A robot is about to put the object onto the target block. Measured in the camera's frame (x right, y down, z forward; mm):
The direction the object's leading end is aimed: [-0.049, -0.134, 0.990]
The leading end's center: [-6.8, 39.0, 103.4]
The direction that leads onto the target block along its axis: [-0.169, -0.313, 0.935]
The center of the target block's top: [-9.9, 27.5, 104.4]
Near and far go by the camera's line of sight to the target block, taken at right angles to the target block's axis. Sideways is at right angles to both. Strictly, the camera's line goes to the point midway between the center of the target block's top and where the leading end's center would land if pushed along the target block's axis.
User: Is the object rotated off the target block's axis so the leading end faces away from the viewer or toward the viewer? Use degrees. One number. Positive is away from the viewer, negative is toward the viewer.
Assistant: +11

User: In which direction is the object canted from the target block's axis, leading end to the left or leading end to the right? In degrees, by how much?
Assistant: Right, 6°

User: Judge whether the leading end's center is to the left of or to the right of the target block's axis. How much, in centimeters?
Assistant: Right, 0.12 cm

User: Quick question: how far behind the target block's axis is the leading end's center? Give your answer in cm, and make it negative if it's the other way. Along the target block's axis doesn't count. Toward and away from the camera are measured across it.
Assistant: +1.08
